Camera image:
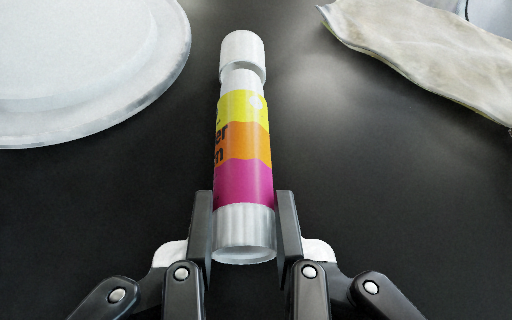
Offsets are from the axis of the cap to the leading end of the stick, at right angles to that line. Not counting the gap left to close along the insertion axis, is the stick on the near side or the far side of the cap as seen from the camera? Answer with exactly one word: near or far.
near
